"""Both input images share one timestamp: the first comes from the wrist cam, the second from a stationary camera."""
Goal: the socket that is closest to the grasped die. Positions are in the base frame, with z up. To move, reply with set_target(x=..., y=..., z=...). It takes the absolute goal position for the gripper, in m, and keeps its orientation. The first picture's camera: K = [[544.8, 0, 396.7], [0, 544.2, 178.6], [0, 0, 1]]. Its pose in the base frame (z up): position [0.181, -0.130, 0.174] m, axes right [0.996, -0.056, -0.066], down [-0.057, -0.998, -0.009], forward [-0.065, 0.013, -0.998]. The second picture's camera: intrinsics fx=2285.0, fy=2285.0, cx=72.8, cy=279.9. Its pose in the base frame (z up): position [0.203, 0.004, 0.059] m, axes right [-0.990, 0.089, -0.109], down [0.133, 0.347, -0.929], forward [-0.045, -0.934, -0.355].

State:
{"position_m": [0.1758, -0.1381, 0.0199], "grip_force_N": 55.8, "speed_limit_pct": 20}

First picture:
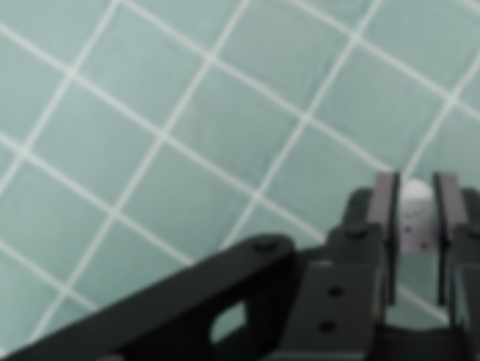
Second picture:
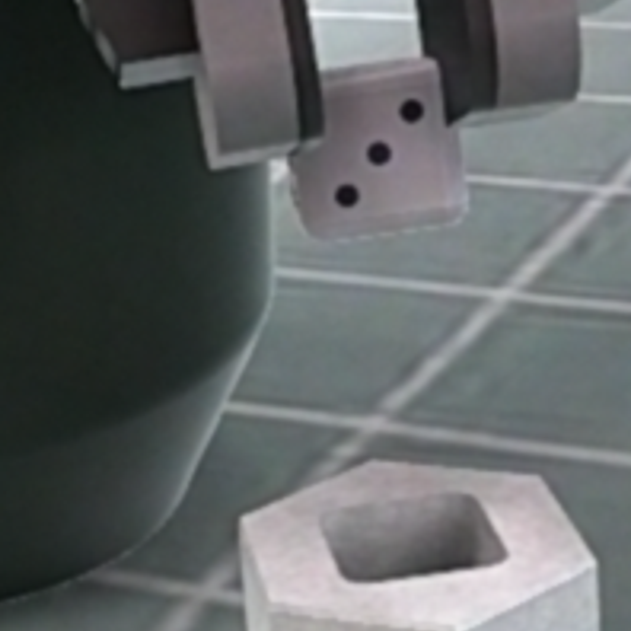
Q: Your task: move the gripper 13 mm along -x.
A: set_target(x=0.1628, y=-0.1381, z=0.0199)
